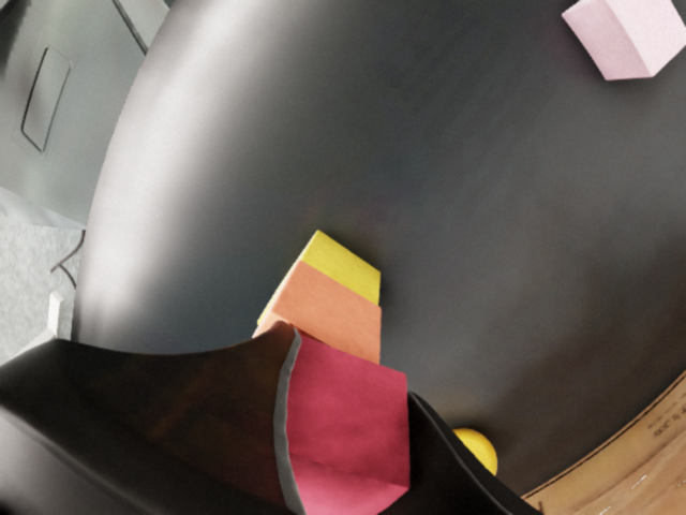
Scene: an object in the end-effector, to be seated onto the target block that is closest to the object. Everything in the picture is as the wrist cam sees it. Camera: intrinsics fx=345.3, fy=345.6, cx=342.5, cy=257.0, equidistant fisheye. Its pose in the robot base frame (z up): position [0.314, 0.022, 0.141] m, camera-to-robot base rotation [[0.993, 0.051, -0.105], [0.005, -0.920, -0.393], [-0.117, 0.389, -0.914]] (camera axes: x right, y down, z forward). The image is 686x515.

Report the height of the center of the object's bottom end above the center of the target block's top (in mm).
2.5 mm
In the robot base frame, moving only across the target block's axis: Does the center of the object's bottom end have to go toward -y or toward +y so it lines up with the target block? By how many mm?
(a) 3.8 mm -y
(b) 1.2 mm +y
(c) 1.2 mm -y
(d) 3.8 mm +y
b
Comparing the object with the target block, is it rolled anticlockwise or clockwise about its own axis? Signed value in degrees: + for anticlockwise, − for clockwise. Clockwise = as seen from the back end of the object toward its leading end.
11
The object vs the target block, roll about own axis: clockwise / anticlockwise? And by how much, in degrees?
anticlockwise, 11°
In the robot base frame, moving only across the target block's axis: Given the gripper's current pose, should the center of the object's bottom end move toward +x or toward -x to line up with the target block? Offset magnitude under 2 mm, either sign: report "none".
-x
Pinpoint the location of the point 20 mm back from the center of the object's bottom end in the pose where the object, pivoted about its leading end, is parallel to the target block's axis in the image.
x=310, y=447
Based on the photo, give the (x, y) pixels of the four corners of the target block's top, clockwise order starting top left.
x=269, y=309, x=381, y=372, x=319, y=433, x=225, y=383
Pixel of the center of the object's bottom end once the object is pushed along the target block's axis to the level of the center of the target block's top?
x=324, y=386
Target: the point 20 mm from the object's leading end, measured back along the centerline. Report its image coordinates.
x=310, y=447
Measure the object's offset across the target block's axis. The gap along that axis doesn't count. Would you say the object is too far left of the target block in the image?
No
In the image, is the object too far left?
No
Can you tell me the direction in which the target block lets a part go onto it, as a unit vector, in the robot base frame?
[0.00, 0.00, -1.00]
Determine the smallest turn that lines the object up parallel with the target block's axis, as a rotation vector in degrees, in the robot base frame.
[1, 0, 0]
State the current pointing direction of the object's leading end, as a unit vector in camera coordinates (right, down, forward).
[0.12, -0.38, 0.92]
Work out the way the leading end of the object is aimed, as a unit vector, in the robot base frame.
[0.00, -0.01, -1.00]
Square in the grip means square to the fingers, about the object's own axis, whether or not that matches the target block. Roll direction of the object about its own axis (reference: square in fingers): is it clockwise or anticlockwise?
anticlockwise
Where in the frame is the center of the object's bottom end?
x=323, y=392
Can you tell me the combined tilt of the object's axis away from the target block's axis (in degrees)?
1°
